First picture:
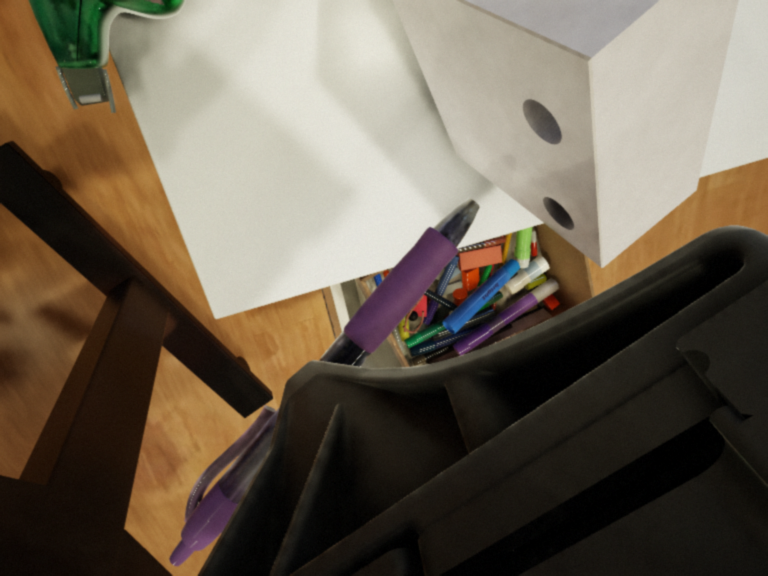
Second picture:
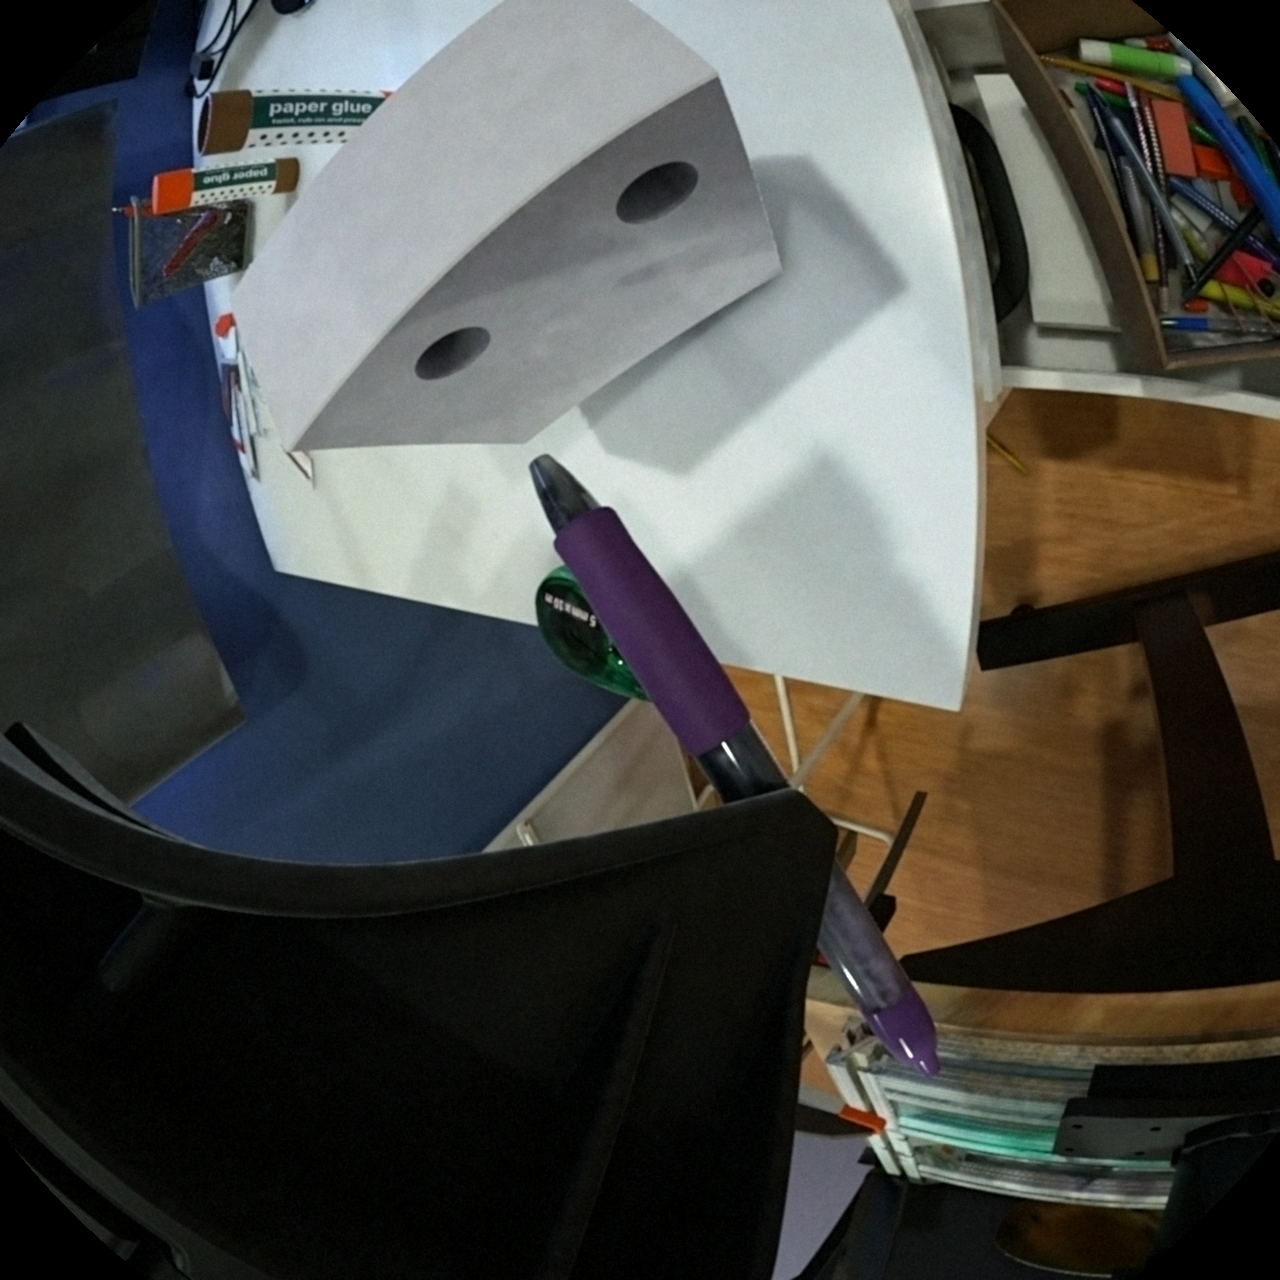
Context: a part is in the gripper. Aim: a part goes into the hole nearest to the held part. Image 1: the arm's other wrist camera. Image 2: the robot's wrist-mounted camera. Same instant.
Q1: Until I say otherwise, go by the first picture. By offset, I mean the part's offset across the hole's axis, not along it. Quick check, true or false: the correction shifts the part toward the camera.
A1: True

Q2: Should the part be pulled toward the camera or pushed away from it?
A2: pulled

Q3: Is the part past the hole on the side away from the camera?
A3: Yes

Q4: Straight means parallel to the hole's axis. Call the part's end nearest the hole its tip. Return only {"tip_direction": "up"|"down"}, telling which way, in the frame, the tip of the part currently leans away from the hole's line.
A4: {"tip_direction": "up"}

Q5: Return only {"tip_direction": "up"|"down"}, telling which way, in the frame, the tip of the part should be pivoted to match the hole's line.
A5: {"tip_direction": "down"}

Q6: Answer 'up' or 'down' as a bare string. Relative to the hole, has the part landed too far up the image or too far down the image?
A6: down
